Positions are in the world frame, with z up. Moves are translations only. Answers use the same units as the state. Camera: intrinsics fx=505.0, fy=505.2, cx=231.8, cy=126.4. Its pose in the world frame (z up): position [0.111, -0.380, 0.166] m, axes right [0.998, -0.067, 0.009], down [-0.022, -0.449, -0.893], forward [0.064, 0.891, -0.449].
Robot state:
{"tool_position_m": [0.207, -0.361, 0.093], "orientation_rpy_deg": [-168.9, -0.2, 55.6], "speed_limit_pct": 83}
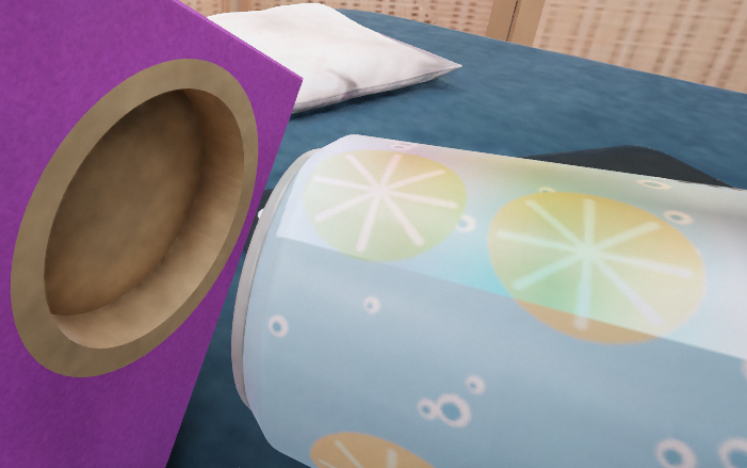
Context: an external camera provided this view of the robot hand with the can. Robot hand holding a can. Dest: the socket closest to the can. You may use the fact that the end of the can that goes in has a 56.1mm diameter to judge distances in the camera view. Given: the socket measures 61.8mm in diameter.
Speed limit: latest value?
83%
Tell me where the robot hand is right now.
[0.207, -0.361, 0.093]
